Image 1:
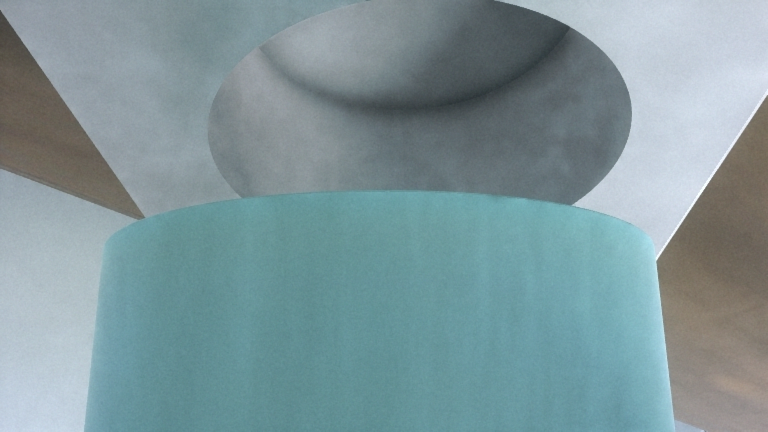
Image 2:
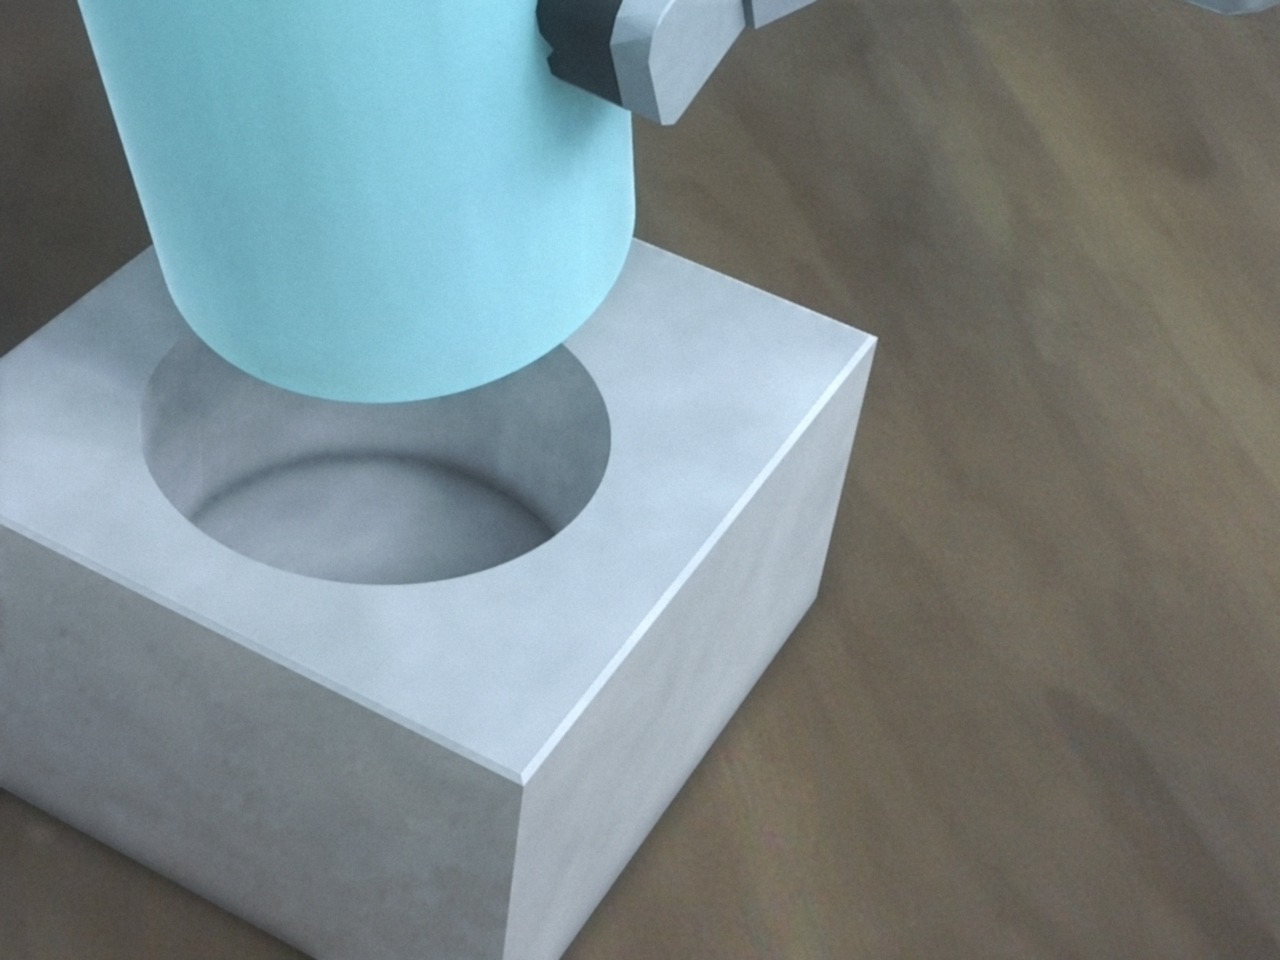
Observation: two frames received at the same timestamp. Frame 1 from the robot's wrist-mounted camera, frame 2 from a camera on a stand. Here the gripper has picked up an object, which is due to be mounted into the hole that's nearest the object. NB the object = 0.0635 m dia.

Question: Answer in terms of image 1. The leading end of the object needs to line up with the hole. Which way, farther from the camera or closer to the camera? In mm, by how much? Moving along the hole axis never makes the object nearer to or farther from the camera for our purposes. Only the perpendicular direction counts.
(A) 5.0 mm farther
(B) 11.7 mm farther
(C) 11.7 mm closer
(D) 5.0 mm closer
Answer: B
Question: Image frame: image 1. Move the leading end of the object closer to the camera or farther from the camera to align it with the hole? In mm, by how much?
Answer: Farther, 11.7 mm
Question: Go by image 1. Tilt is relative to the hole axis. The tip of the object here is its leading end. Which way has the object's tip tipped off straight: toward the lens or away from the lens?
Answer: Toward the lens, by 15°.
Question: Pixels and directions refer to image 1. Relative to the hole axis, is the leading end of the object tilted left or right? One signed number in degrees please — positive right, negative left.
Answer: +1
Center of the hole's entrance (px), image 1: [417, 155]
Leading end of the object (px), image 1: [379, 266]
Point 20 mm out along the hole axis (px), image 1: [423, 270]
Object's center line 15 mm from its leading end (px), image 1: [380, 391]
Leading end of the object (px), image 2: [398, 216]
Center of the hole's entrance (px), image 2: [378, 419]
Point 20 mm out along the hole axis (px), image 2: [383, 303]
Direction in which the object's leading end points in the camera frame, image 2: [0.03, 0.58, 0.81]
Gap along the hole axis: 24.8 mm
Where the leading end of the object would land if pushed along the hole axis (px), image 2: [391, 360]
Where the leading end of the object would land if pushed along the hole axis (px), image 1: [377, 108]
